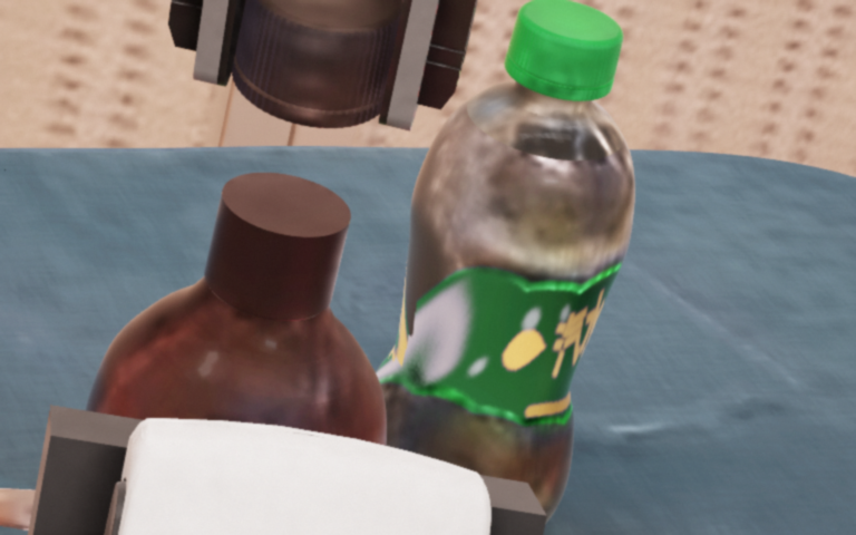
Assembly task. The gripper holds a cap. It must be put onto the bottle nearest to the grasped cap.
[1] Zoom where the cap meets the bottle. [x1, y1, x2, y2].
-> [70, 0, 510, 440]
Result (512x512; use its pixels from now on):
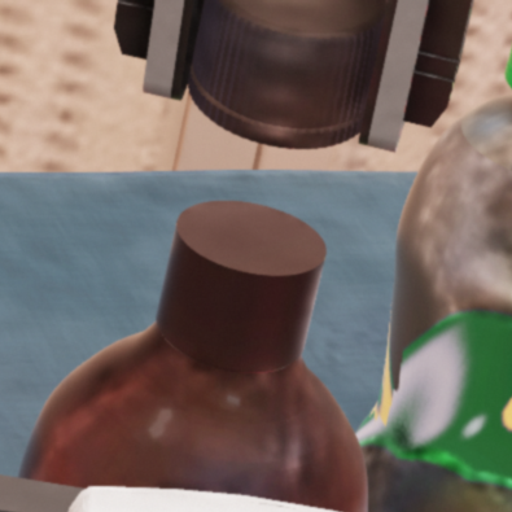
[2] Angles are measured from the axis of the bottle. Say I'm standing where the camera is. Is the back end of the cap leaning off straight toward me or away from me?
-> Toward
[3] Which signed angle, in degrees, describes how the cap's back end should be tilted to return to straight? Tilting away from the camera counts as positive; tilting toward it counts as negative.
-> +7°
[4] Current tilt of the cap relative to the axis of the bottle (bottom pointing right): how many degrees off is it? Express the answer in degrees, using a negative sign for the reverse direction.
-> 1
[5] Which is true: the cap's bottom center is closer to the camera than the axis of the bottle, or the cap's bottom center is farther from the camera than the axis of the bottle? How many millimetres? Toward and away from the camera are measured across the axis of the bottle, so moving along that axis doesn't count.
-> Closer, 7 mm
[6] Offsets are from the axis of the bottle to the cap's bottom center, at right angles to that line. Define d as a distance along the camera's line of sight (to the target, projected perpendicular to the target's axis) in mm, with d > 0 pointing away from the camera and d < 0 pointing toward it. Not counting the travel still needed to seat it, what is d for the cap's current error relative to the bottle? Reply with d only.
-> -7
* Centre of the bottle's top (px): [251, 236]
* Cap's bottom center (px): [279, 100]
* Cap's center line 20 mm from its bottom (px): [298, 2]
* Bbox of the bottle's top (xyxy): [176, 200, 326, 273]
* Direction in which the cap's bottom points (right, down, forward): [-0.18, 0.81, 0.55]
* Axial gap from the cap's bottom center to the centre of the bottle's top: 31 mm
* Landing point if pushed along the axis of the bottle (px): [245, 253]
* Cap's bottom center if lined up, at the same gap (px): [285, 85]
